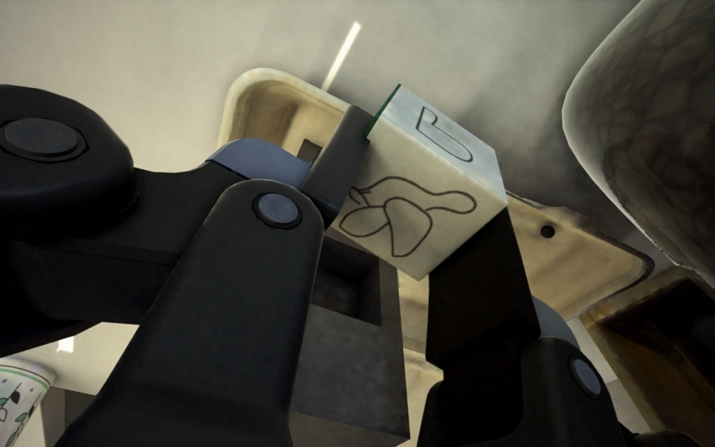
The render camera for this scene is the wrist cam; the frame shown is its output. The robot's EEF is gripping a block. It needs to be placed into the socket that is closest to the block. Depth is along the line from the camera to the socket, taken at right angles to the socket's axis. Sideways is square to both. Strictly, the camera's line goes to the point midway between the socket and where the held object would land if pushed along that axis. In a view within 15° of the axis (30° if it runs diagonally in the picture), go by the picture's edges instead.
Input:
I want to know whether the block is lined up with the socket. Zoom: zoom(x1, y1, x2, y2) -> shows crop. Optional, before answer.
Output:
zoom(290, 130, 580, 420)
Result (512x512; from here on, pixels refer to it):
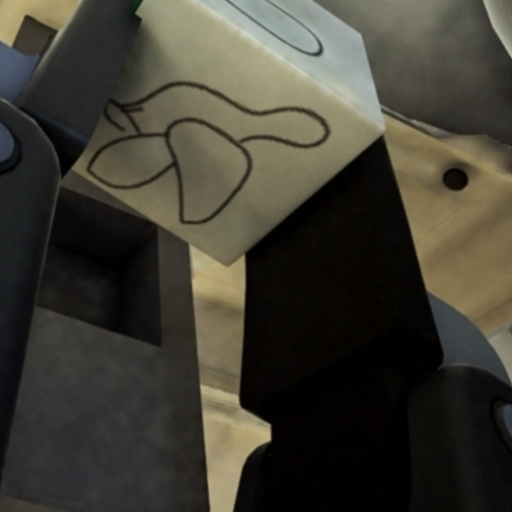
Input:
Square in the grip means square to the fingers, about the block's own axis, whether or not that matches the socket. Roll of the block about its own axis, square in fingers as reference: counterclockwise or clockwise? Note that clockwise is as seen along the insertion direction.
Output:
Clockwise
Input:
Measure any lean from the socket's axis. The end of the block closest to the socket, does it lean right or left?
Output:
It leans left.
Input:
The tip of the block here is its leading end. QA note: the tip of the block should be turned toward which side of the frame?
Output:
Right
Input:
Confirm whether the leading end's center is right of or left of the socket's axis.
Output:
Right
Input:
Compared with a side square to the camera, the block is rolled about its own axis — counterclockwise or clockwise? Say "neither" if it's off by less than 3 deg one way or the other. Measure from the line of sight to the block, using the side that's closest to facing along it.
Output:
Counterclockwise
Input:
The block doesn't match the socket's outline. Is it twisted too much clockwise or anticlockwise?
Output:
clockwise
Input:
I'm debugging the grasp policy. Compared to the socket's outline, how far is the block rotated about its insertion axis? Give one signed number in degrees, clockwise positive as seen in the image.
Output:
14°
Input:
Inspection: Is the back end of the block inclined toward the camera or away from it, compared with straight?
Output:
The back end is inclined 2° toward the camera.
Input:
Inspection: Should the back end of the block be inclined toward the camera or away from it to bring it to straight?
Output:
The back end should be inclined 2° away from the camera.
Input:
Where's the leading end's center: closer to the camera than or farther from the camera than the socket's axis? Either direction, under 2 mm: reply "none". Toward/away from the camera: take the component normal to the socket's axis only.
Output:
none
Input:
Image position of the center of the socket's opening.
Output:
[84, 251]
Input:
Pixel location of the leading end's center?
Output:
[156, 156]
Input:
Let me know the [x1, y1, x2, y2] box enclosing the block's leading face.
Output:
[38, 65, 244, 270]
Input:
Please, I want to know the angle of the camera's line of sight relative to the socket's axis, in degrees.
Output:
46 deg
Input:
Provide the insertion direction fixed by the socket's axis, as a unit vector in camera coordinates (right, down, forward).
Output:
[-0.46, 0.68, 0.57]
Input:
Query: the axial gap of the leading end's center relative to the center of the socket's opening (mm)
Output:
26.2 mm
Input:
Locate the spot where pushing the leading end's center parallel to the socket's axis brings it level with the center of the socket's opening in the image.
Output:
[88, 252]
